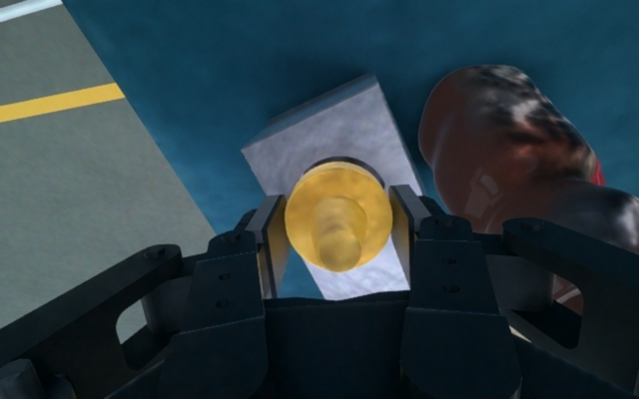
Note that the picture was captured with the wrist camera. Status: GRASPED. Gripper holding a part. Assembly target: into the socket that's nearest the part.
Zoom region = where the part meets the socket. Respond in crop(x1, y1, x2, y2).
crop(220, 130, 420, 330)
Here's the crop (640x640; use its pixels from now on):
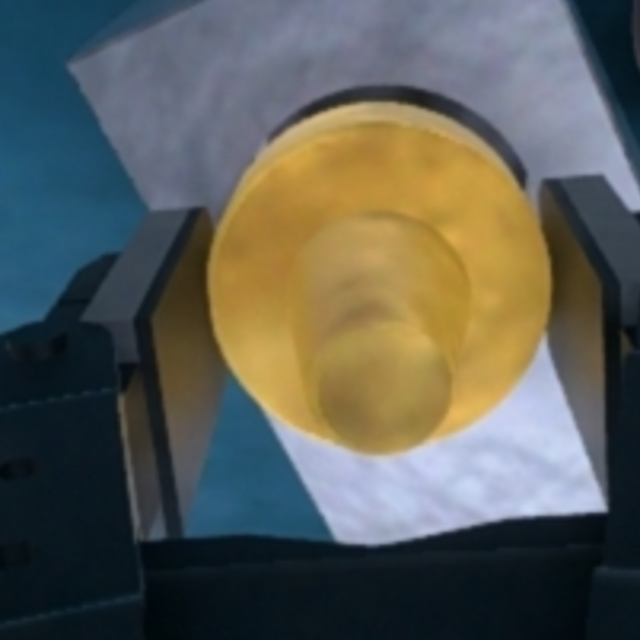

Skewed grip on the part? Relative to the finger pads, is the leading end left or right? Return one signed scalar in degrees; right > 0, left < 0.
0.0

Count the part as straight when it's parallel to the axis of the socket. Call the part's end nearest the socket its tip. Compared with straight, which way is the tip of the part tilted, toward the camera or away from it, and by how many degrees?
Away from the camera, 8.4°

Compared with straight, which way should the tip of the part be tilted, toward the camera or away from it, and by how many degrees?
Toward the camera, 8.4°

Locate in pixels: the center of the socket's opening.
[385, 231]

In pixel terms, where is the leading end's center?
[377, 253]

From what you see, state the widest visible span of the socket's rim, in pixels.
303

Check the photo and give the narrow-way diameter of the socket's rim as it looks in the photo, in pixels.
277

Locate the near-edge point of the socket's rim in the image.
[408, 86]

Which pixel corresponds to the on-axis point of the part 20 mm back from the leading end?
[378, 304]

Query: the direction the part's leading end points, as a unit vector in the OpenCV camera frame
[0.04, -0.25, 0.97]

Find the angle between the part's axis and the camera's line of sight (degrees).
16.0

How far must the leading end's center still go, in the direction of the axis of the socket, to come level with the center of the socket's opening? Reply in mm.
7.7 mm

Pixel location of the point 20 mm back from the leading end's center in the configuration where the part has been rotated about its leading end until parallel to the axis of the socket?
[365, 327]
